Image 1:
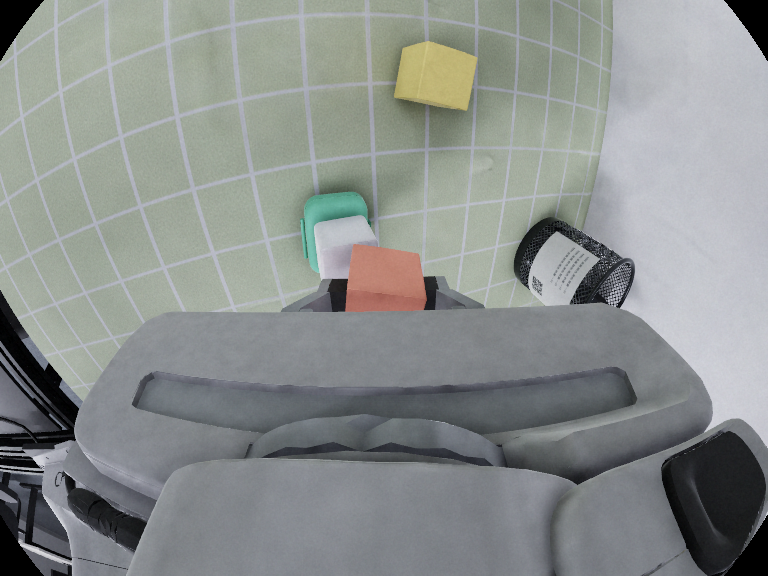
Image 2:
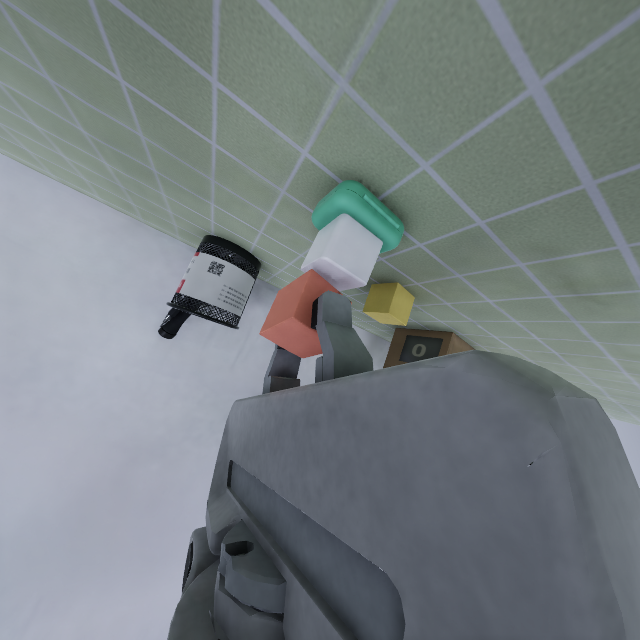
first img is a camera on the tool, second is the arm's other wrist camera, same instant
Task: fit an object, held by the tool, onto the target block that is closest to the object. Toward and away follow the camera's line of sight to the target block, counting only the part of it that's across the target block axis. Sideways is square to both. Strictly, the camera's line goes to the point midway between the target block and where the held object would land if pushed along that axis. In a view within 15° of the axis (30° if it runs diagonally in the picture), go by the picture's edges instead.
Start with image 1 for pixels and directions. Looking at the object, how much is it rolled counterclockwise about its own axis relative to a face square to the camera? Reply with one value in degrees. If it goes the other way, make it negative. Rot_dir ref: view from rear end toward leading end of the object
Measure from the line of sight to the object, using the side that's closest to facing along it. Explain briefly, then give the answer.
Across its leading end, its midline runs from (350, 270) to (413, 278)
Square to the camera, that would run from (350, 273) to (413, 275)
So it's rolled about 6° clockwise
Final answer: -6

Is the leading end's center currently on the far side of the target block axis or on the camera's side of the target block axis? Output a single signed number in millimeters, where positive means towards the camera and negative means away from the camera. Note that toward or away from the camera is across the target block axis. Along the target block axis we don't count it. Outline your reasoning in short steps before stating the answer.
Image 1: leading end at (382, 274), target block at (350, 269)
Image 2: leading end at (314, 296), target block at (331, 277)
Let g be the gap along the axis, d the offset away from image 1's camera, and s the offset to the right in image 1
s ≈ 13.5 mm
In image 1 it looks 10.1 mm out along the axis: 0.57 g + 0.82 d - 0.06 s = 10.1
In image 2 it looks 14.8 mm out along the axis: 0.93 g - 0.02 d + 0.36 s = 14.8
Solving: g = 10.8 mm, d = 5.8 mm
Final answer: -5.8

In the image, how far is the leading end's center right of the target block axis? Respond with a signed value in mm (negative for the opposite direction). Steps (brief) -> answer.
Leading end at (382, 274), target block at (350, 269)
Gap along the axis ≈ 10.8 mm
Pushed straight on, it lands at (375, 264)
Its miss has a component of 23.9 px right
Scale that way ≈ 1.77 px/mm
Offset = 23.9 / 1.77 = 13.5 mm
Final answer: 13.5

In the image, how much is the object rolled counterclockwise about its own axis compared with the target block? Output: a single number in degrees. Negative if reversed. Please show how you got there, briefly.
Across its leading end, its midline runs from (350, 270) to (413, 278)
Matched to the target block, that would run from (350, 273) to (413, 275)
So it's rolled about 8° clockwise
Final answer: -8

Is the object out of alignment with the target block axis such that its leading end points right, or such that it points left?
right

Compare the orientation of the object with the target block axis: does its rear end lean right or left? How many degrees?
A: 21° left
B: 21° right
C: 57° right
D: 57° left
A

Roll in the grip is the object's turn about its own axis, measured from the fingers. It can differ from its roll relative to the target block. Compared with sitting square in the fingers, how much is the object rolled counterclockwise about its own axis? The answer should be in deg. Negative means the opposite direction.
-10
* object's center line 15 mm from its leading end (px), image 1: (381, 293)
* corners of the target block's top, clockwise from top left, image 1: (318, 249), (378, 238), (379, 286), (325, 298)
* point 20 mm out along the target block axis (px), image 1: (360, 289)
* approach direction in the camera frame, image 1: [-0.34, -0.56, 0.76]
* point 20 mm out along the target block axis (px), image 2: (320, 308)
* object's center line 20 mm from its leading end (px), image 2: (306, 321)
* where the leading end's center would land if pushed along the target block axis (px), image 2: (320, 281)
